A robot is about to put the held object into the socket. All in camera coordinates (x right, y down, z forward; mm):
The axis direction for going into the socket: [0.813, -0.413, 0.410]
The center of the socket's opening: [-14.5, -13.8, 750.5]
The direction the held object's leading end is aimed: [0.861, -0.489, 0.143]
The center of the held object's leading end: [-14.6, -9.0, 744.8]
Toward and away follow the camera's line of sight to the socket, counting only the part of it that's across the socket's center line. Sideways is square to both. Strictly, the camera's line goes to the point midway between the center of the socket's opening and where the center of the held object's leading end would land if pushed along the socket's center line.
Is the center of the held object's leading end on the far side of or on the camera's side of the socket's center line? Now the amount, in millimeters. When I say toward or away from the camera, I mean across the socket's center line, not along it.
4.4 mm to the camera's side
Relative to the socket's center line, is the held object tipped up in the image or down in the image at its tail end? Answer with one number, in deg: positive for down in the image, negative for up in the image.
3
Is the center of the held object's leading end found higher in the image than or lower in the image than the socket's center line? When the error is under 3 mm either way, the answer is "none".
Lower
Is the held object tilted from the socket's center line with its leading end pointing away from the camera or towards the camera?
Towards
